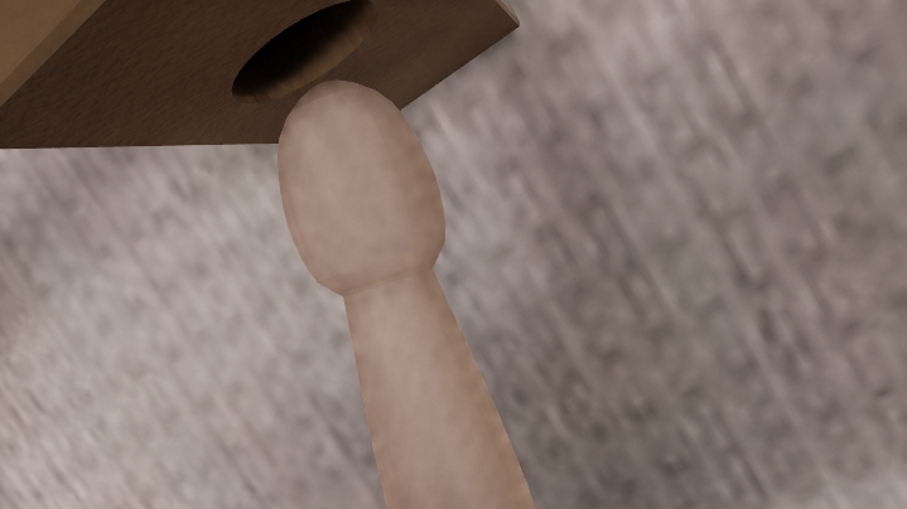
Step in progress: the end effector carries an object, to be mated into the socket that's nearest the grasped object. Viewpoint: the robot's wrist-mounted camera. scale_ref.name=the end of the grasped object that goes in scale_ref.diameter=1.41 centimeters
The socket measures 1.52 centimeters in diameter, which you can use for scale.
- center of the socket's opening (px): (305, 55)
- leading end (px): (325, 87)
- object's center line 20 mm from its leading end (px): (393, 302)
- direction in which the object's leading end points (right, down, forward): [-0.30, -0.94, -0.15]
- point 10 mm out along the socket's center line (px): (362, 154)
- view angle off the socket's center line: 72°
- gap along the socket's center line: 3.7 mm
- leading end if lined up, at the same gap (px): (327, 92)
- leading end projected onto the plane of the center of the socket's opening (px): (303, 48)

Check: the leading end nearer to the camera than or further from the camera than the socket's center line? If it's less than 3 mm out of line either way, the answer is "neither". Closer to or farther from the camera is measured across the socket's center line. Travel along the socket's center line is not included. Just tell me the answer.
neither

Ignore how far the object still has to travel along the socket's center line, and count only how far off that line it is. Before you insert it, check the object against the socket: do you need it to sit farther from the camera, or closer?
Farther

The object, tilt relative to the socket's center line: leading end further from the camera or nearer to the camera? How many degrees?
0°

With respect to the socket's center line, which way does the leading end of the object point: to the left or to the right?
right

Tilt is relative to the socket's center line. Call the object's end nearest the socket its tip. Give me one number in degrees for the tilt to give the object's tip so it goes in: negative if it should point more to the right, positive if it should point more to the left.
+12°
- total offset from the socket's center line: 1.7 mm
